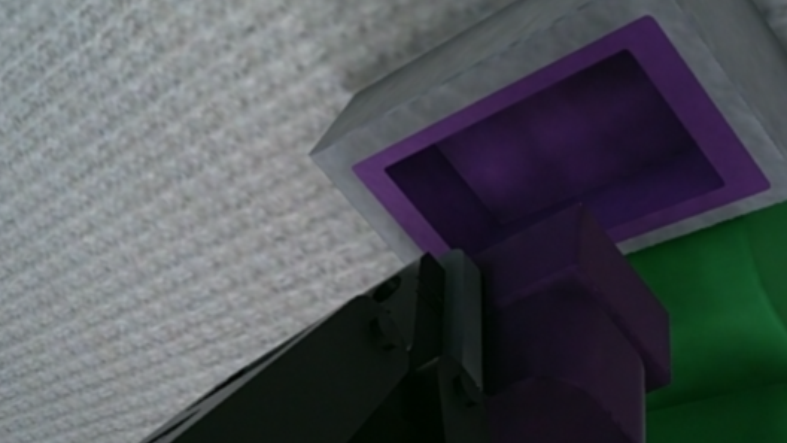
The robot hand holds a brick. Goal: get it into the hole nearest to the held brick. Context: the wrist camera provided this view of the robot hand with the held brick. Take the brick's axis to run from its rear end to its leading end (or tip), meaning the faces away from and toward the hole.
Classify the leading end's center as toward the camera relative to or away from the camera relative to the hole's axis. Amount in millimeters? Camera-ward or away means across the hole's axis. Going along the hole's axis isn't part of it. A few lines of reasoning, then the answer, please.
Leading end at (489, 324), hole at (541, 176)
Gap along the axis ≈ 28.7 mm
Pushed straight in, it lands at (533, 231)
Its miss has a component of 53.3 px away from the camera
Scale that way ≈ 3.46 px/mm
Offset = 53.3 / 3.46 = 15.4 mm
Answer: away, 15.4 mm
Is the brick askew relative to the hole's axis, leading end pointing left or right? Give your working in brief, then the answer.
Leading end at (489, 324)
10 mm back along its center line: (483, 359)
If it were straight, that would be at (472, 361)
The difference has a component of 9.2 px right
At about 5.32 px/mm, that's 9.2 / 5.32 = 1.7 mm
Its rear end leans asin(1.7 / 10) = 10° that way, so its leading end points left
Answer: left
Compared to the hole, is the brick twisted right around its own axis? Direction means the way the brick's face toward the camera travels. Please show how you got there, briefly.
Across its leading end, its midline runs from (369, 380) to (627, 260)
Matched to the hole, that would run from (372, 383) to (625, 256)
So it's rolled about 2° right
Answer: yes
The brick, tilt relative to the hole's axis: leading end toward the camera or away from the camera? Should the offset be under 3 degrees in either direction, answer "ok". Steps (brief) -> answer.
Leading end at (489, 324)
10 mm back along its center line: (483, 359)
If it were straight, that would be at (472, 361)
The difference has a component of 5.5 px toward the camera
At about 3.26 px/mm, that's 5.5 / 3.26 = 1.7 mm
Its rear end leans asin(1.7 / 10) = 10° that way, so its leading end points away from the camera
Answer: away
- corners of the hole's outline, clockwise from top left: (382, 168), (627, 47), (727, 186), (475, 277)
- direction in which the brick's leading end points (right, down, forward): [0.17, -0.55, 0.82]
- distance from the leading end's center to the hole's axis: 15.8 mm
